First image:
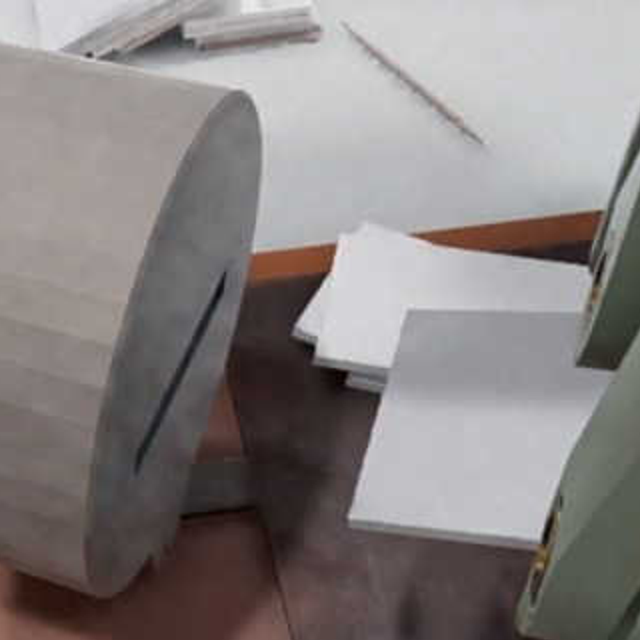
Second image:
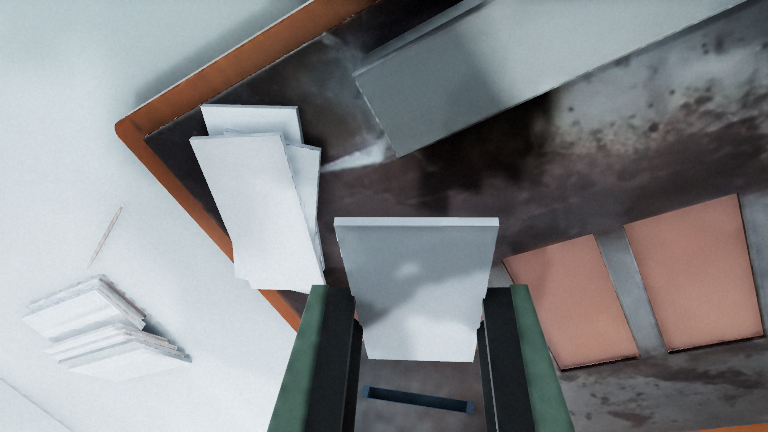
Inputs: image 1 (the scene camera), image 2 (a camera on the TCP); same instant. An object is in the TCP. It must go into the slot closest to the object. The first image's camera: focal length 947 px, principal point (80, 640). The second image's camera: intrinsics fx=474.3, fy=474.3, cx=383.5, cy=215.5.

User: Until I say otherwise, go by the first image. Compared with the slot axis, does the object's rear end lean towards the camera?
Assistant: yes

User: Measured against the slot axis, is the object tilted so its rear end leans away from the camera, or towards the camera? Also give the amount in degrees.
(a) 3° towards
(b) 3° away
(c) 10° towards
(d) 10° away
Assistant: c

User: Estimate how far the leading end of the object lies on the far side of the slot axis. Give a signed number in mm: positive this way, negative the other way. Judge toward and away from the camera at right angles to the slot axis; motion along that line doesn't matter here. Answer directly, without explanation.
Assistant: -1.3

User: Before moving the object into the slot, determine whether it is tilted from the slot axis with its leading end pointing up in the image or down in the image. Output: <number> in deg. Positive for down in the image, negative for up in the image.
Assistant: +11

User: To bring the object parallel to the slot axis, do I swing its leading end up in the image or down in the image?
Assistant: up

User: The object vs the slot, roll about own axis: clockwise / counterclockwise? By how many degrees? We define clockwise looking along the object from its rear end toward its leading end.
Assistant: counterclockwise, 6°

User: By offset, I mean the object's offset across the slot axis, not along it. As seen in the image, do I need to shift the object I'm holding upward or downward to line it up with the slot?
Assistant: downward
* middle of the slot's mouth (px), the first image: (182, 368)
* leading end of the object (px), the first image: (379, 413)
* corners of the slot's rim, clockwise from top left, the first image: (226, 267), (224, 291), (135, 477), (135, 456)
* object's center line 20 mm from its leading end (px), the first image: (541, 424)
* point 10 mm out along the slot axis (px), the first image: (249, 386)
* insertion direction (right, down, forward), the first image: [-0.92, -0.32, 0.22]
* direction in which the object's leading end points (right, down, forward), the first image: [-0.89, -0.17, 0.43]
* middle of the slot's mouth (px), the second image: (417, 399)
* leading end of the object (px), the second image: (420, 357)
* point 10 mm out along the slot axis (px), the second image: (418, 384)
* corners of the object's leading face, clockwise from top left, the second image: (369, 352), (472, 355), (472, 362), (368, 359)
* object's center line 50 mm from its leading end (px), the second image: (417, 281)
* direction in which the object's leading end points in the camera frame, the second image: [0.07, 0.62, 0.78]
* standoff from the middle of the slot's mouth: 28.1 mm
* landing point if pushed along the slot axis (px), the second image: (416, 403)
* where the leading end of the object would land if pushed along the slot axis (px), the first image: (183, 360)

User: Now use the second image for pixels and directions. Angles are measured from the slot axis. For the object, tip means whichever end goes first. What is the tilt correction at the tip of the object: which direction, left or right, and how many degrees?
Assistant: Left, 2°

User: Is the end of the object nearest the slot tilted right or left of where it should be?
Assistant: right
